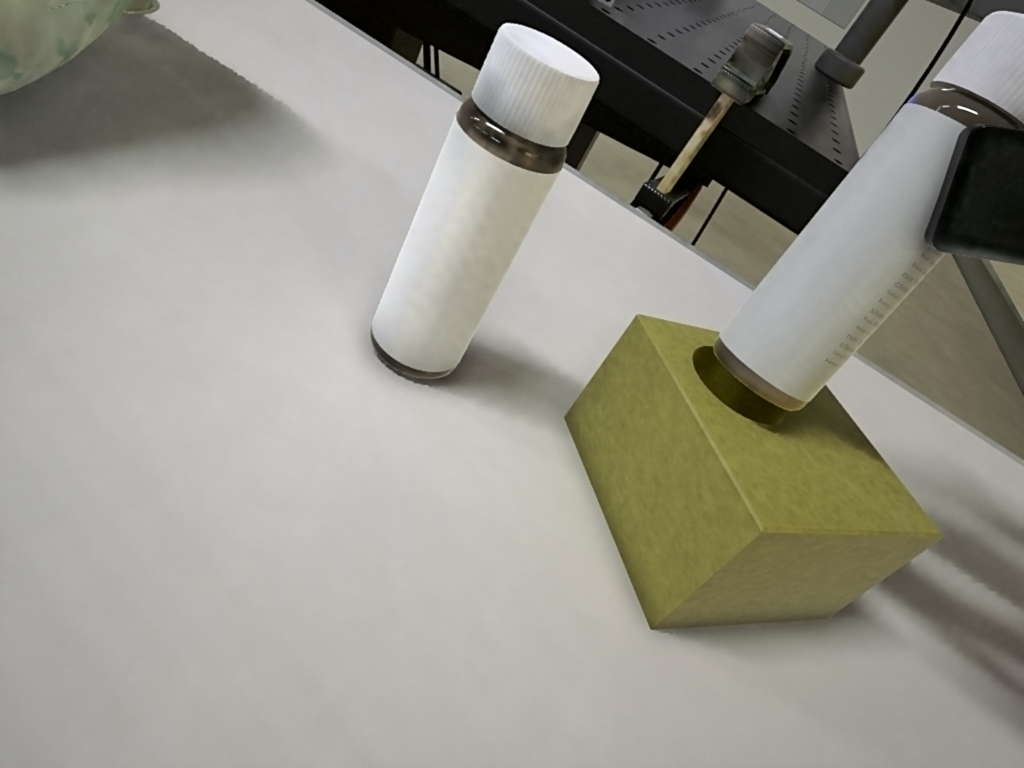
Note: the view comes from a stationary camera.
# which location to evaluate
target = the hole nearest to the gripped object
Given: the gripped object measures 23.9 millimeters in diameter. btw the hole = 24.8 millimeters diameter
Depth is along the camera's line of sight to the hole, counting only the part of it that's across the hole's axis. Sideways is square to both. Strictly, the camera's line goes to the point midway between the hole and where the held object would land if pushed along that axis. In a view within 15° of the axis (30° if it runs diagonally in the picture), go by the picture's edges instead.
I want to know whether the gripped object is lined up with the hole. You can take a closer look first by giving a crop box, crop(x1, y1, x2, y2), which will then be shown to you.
crop(414, 0, 1024, 610)
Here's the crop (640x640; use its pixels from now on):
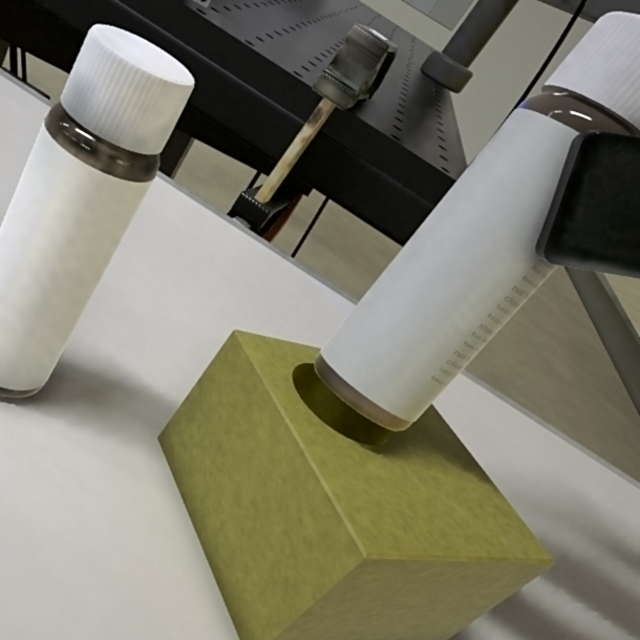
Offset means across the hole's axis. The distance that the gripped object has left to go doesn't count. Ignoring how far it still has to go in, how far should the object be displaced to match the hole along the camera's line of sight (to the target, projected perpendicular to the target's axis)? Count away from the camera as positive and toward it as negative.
+2.6 mm
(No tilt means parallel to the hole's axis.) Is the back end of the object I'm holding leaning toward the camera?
No.
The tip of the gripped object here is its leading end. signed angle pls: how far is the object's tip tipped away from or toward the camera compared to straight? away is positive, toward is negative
-13°
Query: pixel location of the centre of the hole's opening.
[340, 402]
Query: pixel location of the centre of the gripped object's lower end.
[355, 397]
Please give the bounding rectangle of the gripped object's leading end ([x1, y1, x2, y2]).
[310, 363, 401, 434]
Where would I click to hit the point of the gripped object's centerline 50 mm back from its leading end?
[534, 190]
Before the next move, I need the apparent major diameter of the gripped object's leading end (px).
114 px
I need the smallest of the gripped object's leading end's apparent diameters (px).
23 px
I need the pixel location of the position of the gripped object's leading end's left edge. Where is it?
[311, 363]
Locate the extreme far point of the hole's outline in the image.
[356, 385]
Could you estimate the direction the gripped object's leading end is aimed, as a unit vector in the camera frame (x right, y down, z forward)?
[-0.51, 0.76, 0.40]
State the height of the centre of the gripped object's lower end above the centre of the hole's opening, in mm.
4.2 mm
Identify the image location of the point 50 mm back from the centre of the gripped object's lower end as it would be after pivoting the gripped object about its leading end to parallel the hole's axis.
[540, 194]
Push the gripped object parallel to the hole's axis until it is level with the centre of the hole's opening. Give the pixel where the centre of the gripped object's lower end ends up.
[343, 411]
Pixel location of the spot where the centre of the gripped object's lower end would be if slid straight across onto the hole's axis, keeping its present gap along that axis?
[352, 388]
